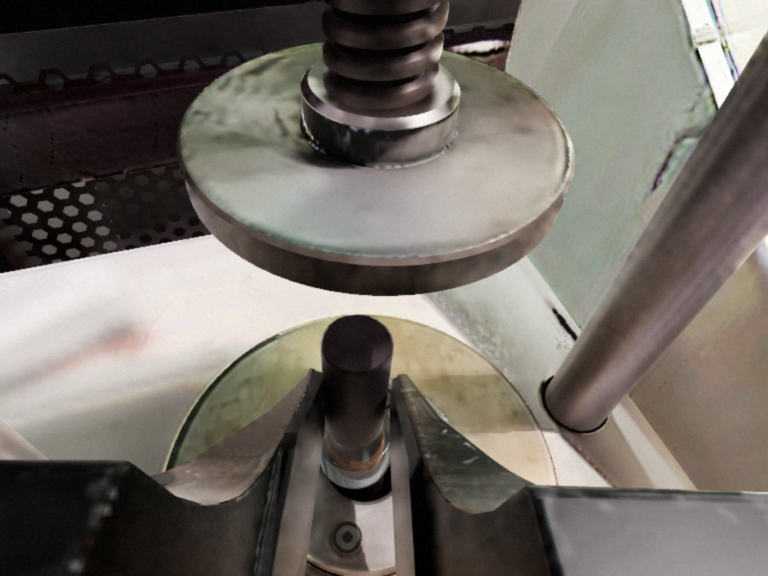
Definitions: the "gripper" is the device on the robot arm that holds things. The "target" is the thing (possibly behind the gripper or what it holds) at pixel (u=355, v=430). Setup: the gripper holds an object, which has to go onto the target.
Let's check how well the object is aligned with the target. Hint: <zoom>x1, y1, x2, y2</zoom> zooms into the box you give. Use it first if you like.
<zoom>260, 310, 460, 510</zoom>
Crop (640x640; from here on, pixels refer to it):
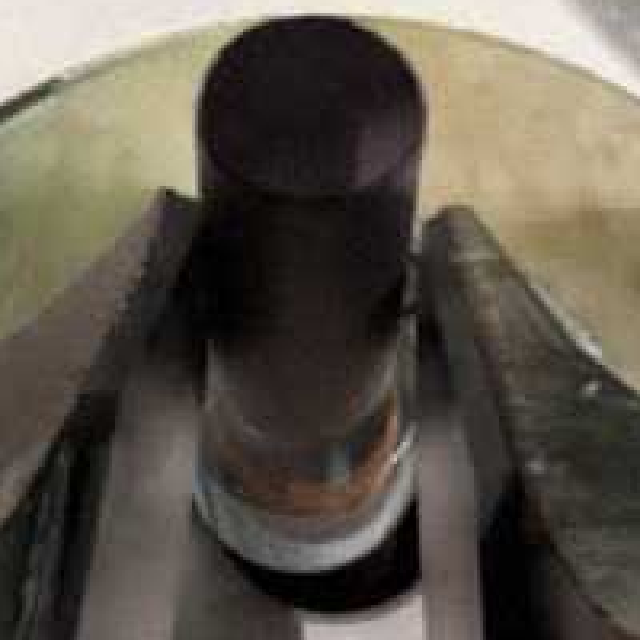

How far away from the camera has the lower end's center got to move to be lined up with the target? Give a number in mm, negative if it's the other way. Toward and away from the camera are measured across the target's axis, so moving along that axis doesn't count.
-2.2

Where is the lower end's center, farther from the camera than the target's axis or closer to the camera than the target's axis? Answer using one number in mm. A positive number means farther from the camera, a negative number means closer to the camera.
2.2

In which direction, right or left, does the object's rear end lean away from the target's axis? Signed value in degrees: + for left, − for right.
0
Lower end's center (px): (303, 355)
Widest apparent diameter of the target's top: 248 px
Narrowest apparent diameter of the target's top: 232 px
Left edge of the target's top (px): (181, 386)
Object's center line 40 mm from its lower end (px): (310, 137)
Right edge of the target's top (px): (430, 387)
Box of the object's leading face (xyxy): [211, 271, 395, 445]
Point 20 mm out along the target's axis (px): (308, 288)
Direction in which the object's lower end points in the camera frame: [-0.06, 0.63, 0.77]
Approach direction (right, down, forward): [-0.05, 0.65, 0.76]
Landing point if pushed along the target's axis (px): (303, 365)
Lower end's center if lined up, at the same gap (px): (306, 376)
